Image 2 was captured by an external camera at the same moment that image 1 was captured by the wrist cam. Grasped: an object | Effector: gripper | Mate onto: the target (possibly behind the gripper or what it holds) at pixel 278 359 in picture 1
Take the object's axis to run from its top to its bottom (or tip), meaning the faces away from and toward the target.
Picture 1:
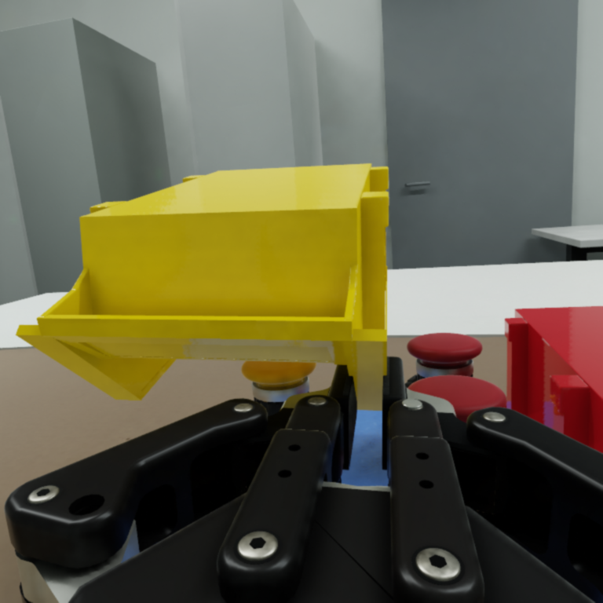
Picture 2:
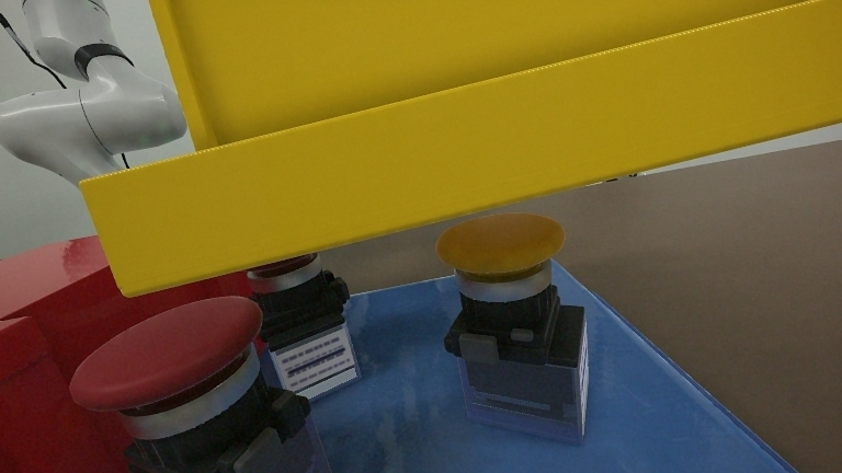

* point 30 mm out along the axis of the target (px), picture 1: (272, 303)
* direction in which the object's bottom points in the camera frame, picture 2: [0.24, 0.96, 0.15]
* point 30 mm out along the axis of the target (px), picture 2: (484, 129)
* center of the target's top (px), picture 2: (496, 227)
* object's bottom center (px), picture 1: (280, 330)
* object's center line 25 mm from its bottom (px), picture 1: (277, 285)

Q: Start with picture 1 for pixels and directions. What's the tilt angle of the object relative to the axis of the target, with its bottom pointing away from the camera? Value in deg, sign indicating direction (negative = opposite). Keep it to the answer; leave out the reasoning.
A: 10

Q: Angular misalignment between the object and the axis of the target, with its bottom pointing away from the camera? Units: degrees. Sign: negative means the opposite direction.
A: 10
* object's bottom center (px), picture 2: (482, 181)
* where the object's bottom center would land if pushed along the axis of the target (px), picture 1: (283, 358)

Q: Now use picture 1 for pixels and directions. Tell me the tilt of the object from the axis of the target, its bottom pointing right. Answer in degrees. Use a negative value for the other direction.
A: 0

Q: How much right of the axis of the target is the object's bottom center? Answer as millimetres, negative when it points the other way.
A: 2.9
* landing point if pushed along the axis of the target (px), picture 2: (488, 229)
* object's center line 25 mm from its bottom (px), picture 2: (463, 96)

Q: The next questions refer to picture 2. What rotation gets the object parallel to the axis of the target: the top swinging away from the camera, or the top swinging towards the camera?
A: towards

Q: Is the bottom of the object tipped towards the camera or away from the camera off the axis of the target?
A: towards
